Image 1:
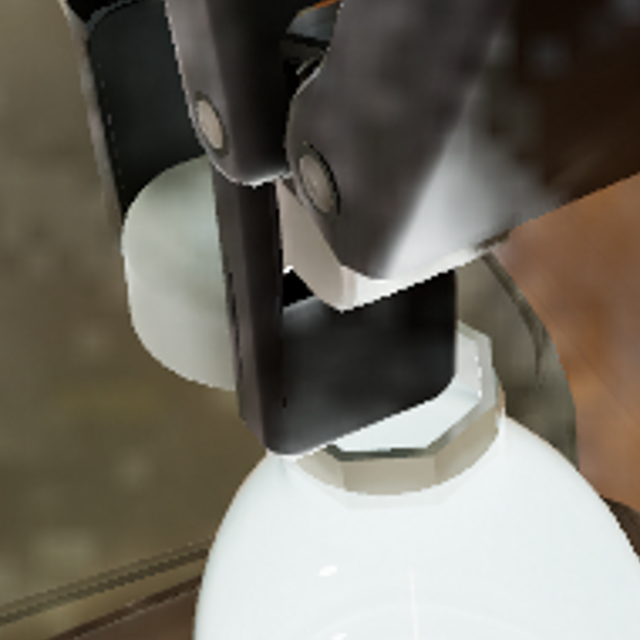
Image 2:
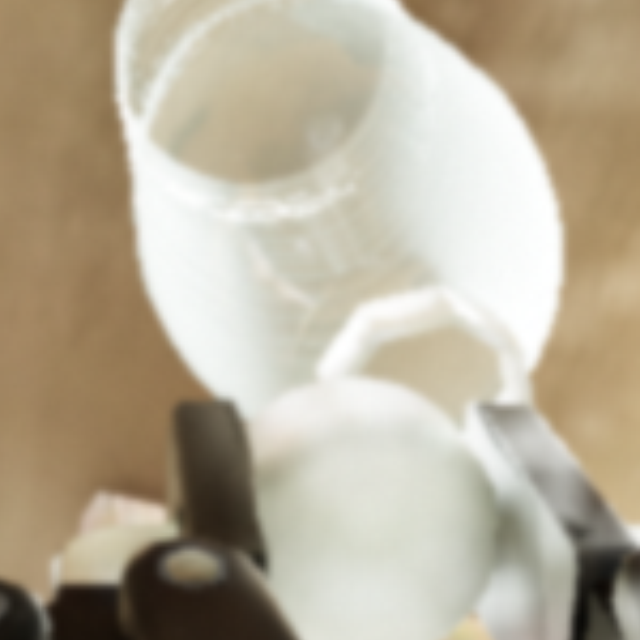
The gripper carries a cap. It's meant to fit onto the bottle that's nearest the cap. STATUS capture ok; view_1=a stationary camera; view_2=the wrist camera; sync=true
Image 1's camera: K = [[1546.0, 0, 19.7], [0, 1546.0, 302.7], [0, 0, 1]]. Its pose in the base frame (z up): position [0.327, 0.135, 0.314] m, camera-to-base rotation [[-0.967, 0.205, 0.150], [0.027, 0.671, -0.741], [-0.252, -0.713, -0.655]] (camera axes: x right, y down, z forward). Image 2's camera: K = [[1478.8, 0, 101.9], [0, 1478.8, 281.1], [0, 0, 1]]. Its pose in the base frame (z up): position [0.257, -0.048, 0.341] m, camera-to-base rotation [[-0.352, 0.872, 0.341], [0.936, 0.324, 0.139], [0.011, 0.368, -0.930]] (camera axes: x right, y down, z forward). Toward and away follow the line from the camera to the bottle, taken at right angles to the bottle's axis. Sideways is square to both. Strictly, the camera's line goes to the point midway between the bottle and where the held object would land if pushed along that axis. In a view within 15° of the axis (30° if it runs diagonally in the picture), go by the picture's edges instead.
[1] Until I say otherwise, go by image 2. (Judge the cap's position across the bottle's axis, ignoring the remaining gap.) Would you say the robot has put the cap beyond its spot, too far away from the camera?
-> Yes

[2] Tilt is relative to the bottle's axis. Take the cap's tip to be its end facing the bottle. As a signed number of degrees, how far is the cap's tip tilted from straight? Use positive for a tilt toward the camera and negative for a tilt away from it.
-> -6°

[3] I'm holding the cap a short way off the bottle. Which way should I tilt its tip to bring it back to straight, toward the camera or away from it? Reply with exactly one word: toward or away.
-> toward

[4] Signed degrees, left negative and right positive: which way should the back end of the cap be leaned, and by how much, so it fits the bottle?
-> -3°

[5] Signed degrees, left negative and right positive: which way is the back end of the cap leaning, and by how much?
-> +3°
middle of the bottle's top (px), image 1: [383, 377]
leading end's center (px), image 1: [264, 300]
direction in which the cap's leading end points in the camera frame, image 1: [0.14, 0.75, 0.64]
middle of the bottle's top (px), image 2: [432, 410]
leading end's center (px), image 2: [345, 500]
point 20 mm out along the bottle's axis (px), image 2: [475, 497]
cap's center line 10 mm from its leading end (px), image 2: [363, 538]
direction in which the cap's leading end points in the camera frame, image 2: [-0.02, -0.26, 0.97]
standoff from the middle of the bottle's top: 7.7 mm
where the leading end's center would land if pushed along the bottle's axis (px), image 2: [335, 467]
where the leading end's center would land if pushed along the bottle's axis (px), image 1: [274, 348]

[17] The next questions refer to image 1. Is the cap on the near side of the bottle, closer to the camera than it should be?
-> No

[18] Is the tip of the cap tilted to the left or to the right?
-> The tip is tilted to the left.

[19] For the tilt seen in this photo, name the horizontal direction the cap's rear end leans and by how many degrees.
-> Right, 6°
